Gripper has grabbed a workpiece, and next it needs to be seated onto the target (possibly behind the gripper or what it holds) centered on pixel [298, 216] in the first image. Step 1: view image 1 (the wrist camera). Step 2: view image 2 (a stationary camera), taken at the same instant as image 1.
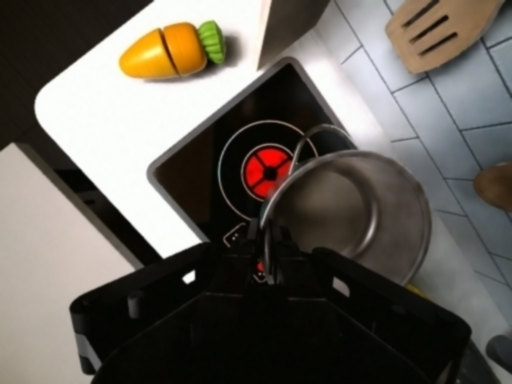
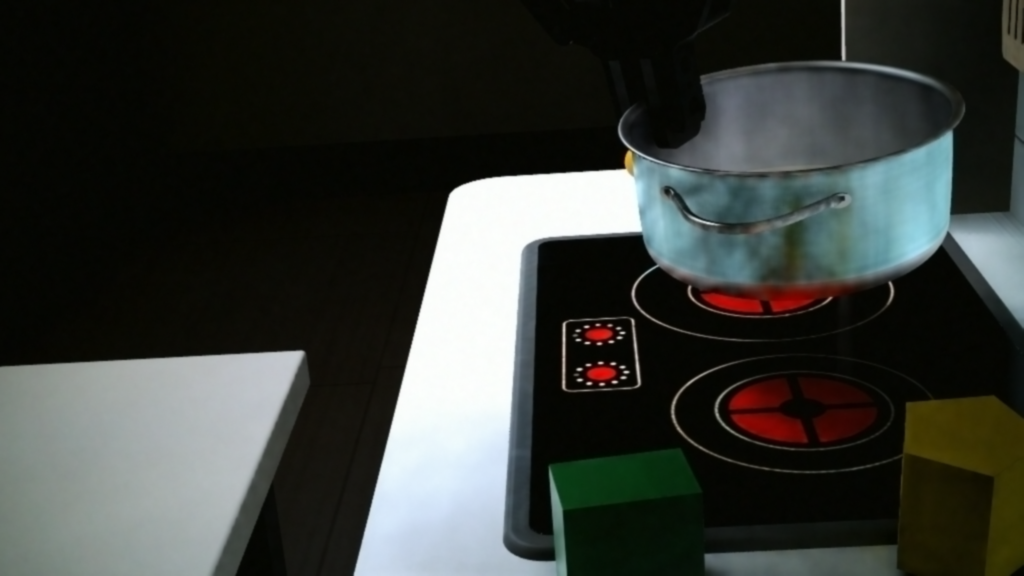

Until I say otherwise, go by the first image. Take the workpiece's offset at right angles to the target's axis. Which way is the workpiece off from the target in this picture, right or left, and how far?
Right, 7 mm
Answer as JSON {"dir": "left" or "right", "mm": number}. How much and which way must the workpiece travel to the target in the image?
{"dir": "left", "mm": 7}
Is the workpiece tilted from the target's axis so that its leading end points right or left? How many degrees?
0°
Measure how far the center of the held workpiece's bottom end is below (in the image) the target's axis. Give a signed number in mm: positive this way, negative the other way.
-7
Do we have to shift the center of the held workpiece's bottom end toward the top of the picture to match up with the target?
No
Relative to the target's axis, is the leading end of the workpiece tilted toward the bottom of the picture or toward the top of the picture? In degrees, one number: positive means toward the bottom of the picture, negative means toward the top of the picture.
-5
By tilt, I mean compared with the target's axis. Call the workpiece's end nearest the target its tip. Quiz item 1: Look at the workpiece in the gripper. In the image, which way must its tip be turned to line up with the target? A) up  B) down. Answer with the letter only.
B
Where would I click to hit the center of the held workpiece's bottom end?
(318, 217)
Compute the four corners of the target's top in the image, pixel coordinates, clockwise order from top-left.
(149, 173), (290, 60), (423, 252), (305, 349)
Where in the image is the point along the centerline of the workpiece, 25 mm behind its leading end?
(330, 227)
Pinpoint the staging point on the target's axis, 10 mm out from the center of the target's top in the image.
(301, 218)
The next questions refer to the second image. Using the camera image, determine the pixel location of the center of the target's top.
(767, 343)
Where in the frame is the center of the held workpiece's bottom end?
(794, 245)
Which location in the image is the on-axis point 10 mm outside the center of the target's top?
(767, 319)
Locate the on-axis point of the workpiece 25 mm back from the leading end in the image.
(790, 183)
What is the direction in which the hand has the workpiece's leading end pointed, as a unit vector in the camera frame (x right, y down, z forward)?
[0.13, 0.90, 0.42]
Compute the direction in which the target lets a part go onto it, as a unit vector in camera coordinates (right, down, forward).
[0.07, 0.93, 0.37]
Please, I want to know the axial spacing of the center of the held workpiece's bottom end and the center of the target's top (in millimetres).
39
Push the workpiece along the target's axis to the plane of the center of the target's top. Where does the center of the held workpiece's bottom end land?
(794, 340)
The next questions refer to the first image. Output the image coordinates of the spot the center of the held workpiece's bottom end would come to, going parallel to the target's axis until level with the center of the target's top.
(305, 209)
